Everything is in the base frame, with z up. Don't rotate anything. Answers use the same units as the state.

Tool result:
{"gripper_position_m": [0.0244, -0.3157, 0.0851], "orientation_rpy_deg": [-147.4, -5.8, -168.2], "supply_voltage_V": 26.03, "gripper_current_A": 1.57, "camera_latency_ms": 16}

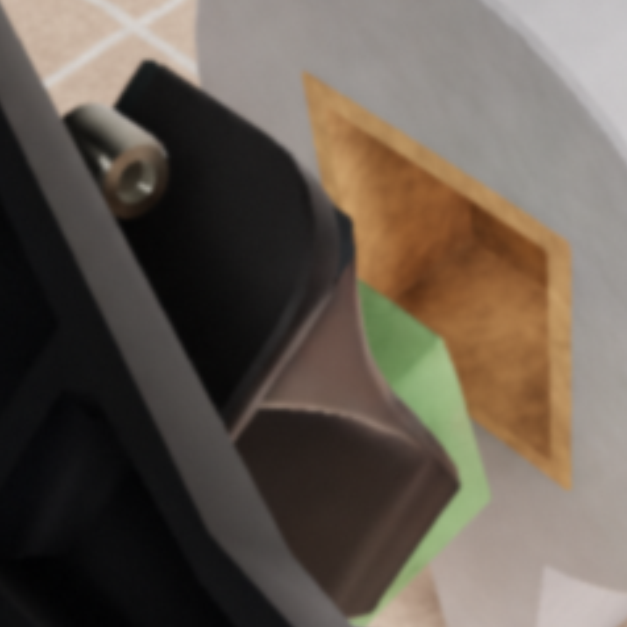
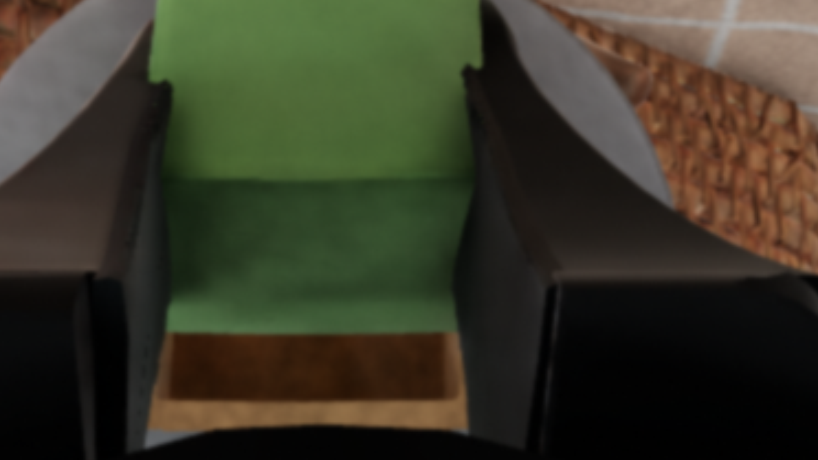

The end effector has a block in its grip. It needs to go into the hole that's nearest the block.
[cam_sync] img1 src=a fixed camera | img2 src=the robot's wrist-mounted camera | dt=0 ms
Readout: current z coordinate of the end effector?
0.0851
